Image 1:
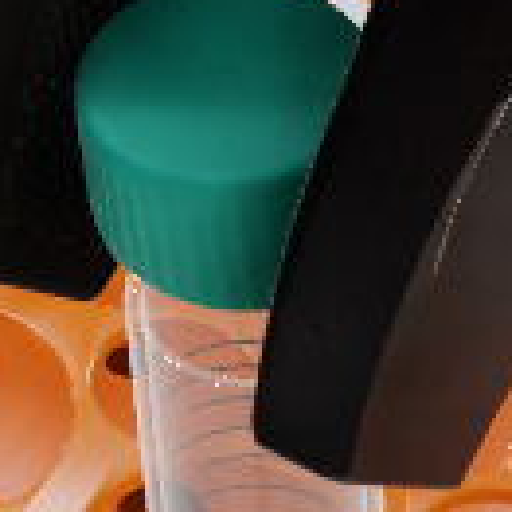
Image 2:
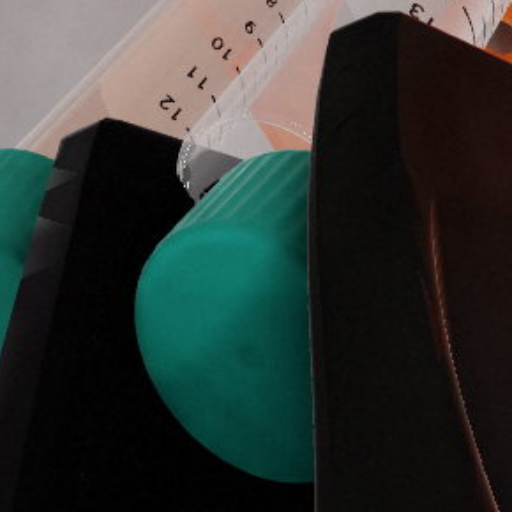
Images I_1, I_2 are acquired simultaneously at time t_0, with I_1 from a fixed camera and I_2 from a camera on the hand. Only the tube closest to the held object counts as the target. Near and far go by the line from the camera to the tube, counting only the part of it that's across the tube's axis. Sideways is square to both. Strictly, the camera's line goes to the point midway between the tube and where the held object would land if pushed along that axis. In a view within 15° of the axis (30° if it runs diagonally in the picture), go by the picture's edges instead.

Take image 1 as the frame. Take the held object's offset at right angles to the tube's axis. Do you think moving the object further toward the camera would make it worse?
No
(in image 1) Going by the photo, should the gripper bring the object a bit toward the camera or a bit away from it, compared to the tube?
A bit toward the camera, 6.7 mm.
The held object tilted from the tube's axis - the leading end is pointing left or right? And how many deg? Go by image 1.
right, 5°
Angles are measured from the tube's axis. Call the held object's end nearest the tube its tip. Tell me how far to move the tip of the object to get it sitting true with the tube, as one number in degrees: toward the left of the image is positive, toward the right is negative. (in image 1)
5°
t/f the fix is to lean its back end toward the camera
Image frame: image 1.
false
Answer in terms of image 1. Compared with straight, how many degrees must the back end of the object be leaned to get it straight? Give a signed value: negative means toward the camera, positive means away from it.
+8°
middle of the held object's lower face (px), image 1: (244, 187)
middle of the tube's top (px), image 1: (248, 298)
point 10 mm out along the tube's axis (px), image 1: (240, 184)
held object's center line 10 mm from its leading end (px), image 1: (224, 87)
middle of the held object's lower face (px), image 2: (323, 279)
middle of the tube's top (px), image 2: (269, 200)
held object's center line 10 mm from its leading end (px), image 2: (257, 348)
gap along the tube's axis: 3.9 mm
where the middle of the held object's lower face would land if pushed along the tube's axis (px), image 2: (342, 248)
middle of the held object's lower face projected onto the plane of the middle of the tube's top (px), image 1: (247, 229)
